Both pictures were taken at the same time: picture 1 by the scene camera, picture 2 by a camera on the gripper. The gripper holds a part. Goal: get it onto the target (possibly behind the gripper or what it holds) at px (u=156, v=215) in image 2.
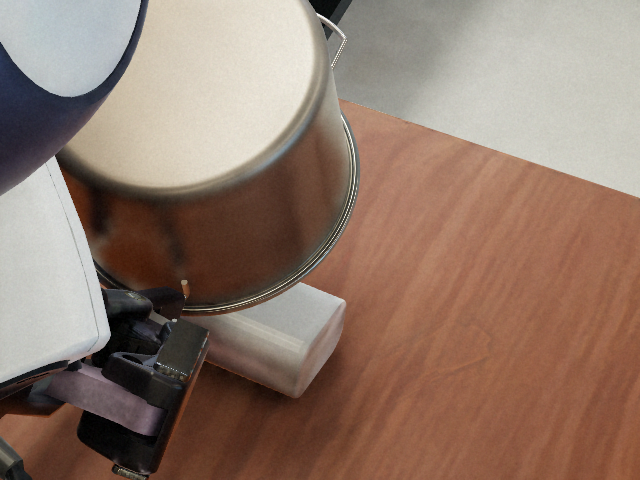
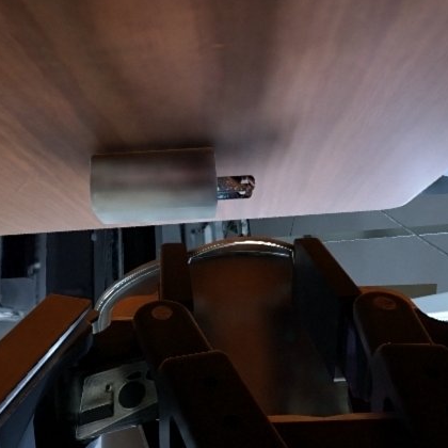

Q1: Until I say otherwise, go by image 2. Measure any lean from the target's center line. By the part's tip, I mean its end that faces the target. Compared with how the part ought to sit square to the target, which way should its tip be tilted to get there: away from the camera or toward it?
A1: Toward it
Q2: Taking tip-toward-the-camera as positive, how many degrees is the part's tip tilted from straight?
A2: -24 degrees
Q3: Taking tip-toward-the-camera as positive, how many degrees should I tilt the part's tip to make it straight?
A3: 24 degrees
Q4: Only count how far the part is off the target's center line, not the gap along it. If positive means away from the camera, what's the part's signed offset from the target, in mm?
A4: -1.0 mm
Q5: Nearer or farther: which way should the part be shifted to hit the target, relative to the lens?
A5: Farther
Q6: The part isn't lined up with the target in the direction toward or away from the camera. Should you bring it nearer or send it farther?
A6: Farther
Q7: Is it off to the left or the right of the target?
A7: right
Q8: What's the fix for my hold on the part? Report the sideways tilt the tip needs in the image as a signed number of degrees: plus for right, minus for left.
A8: 2°
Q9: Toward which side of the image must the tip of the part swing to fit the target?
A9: Right
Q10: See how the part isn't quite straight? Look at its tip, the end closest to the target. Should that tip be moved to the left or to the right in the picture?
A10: Right
